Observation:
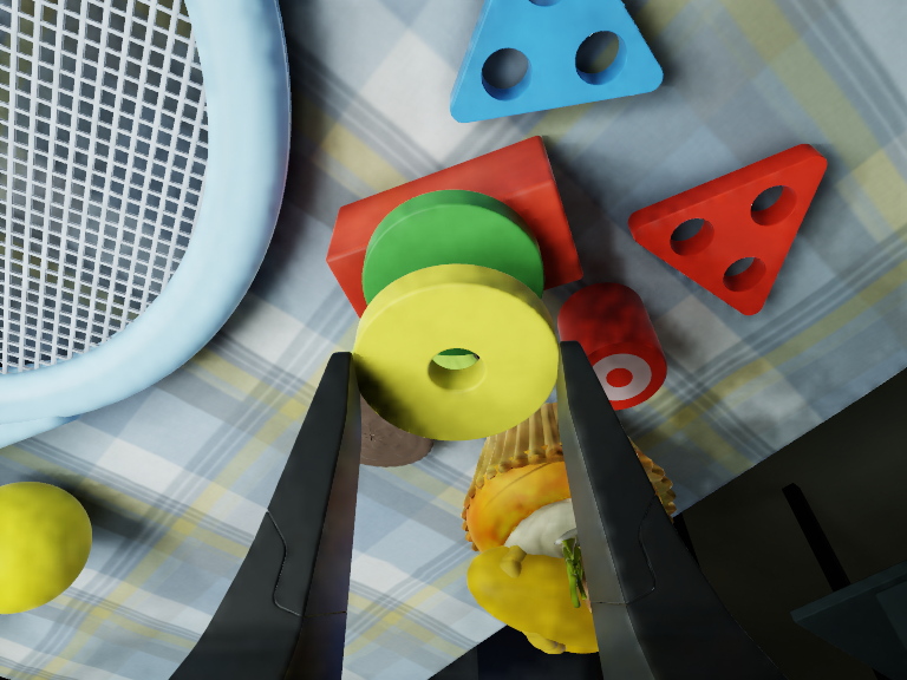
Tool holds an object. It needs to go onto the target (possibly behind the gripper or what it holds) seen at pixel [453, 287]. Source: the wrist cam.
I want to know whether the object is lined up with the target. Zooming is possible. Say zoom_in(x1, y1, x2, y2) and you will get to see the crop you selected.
zoom_in(270, 120, 600, 450)
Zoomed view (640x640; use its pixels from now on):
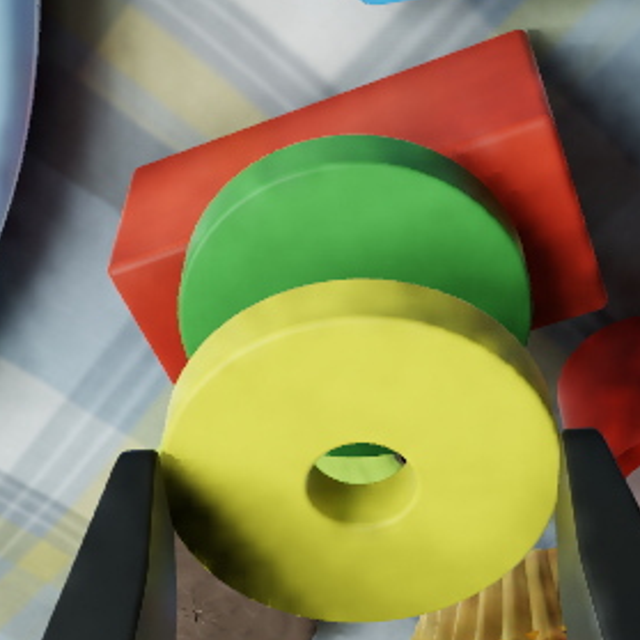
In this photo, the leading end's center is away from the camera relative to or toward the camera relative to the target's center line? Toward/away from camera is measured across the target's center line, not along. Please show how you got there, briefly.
Leading end at [360, 441], target at [355, 324]
Gap along the axis ≈ 19.0 mm
Pushed straight on, it lands at [358, 345]
Its miss has a component of 20.8 px away from the camera
Scale that way ≈ 6.61 px/mm
Offset = 20.8 / 6.61 = 3.1 mm
Answer: Away
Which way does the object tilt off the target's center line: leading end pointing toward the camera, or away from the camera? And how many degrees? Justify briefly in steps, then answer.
If it were straight, the object would be seen about 40° from end-on
It's seen about 39° from end-on
Its back end leans 40 - 39 = 1° toward the camera, so its leading end points away from the camera
Answer: 1° away
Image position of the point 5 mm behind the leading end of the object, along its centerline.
[361, 470]
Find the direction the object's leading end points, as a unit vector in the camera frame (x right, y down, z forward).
[-0.01, -0.62, 0.78]
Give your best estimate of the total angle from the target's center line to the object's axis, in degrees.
0
